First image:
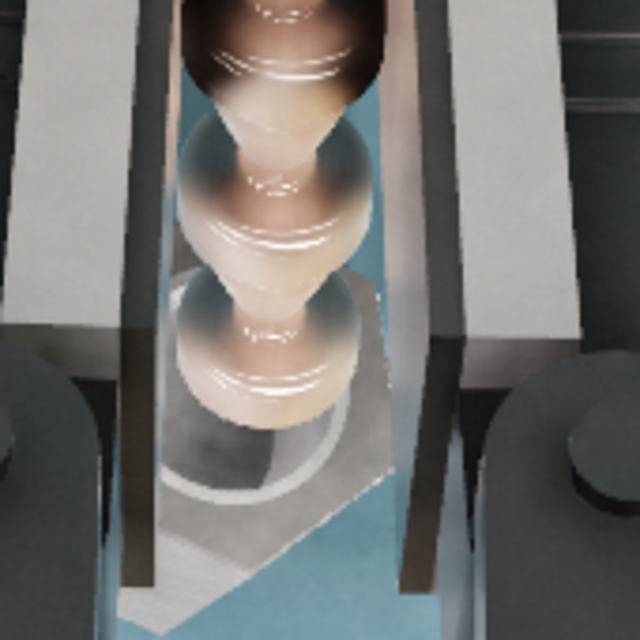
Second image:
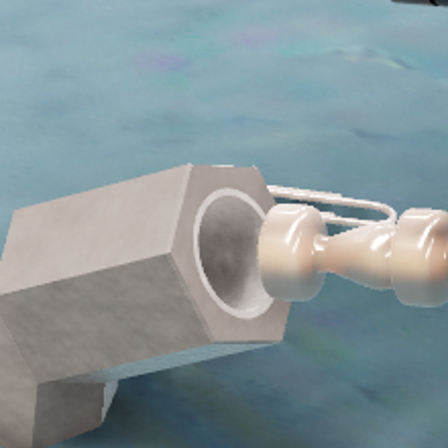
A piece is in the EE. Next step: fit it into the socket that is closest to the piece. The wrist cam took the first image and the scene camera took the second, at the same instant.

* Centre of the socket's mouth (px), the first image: [230, 383]
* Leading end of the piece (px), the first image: [267, 354]
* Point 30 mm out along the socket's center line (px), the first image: [353, 271]
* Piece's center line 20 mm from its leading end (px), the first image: [276, 172]
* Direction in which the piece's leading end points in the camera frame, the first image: [-0.11, 0.52, 0.85]
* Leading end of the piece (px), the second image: [273, 251]
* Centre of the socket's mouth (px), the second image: [237, 253]
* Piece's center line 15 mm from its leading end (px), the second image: [396, 256]
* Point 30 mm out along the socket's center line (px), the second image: [440, 203]
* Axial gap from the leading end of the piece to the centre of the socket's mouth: 5.9 mm
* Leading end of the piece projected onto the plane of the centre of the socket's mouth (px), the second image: [234, 261]
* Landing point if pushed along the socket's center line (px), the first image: [245, 374]
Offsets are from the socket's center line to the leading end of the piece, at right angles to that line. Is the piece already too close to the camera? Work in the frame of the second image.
Yes
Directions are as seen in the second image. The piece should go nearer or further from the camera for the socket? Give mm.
Further, 0.8 mm.
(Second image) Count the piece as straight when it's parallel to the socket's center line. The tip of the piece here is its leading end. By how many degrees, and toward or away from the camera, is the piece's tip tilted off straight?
16 degrees, toward the camera.
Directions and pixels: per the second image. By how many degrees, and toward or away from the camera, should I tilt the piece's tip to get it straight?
16 degrees, away from the camera.
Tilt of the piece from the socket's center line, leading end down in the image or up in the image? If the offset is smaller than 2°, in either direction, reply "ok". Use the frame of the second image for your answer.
Up
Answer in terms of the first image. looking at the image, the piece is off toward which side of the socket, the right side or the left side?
the right side
